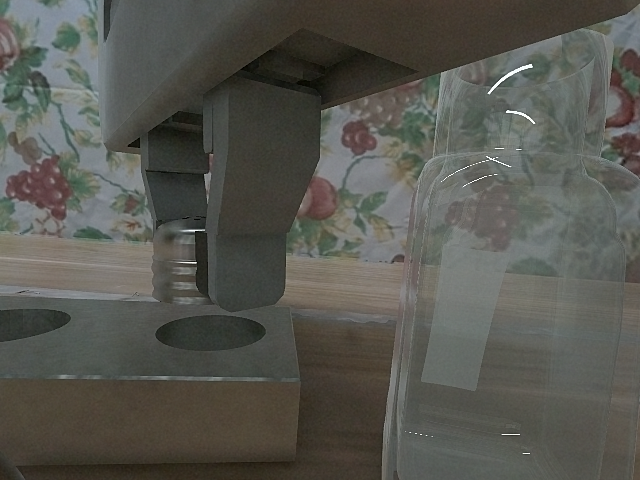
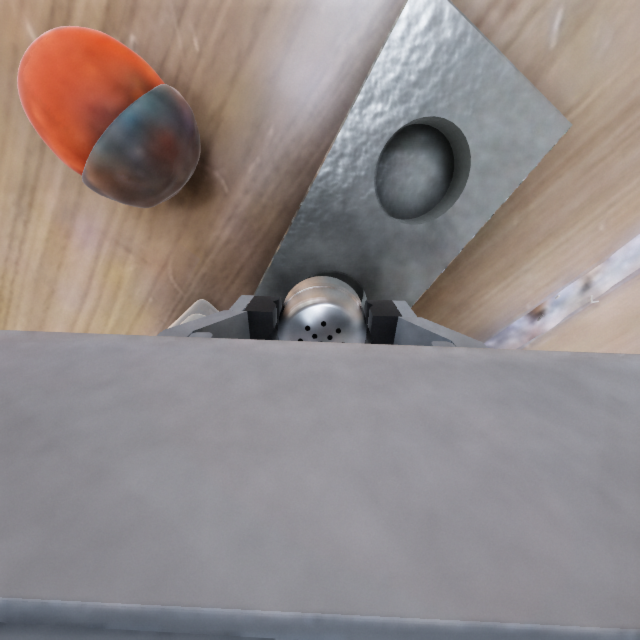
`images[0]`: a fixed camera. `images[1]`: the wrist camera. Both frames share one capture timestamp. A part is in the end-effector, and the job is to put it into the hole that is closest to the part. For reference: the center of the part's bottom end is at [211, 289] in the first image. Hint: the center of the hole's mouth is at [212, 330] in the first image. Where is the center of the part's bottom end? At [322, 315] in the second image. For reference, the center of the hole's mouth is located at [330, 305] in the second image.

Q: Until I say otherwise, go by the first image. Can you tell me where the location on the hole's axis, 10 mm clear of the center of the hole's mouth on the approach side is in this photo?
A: [214, 299]

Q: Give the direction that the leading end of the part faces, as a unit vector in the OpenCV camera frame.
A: [-0.02, 0.99, 0.10]

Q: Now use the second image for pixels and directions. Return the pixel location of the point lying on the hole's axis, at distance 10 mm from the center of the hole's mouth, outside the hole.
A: [330, 316]

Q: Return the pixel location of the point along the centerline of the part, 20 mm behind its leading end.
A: [321, 339]

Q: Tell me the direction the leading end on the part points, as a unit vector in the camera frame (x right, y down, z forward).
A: [0.02, -0.43, 0.90]

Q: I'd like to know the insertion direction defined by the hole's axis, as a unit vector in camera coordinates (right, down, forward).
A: [0.03, -0.49, 0.87]

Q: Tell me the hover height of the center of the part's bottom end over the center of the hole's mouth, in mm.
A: 14.1 mm

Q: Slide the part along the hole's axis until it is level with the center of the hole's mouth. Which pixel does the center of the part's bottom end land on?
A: [323, 300]

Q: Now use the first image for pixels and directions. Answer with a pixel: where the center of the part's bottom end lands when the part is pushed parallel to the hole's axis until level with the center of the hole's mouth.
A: [208, 334]

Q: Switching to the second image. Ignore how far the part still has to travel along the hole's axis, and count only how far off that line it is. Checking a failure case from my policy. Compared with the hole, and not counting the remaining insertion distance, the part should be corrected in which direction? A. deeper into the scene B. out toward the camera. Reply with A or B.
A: A

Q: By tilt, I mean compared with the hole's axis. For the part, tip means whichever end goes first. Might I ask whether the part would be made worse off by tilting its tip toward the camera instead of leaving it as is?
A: No

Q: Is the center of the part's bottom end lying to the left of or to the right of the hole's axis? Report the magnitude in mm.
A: left, 3.3 mm

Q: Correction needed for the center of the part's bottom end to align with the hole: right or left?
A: right
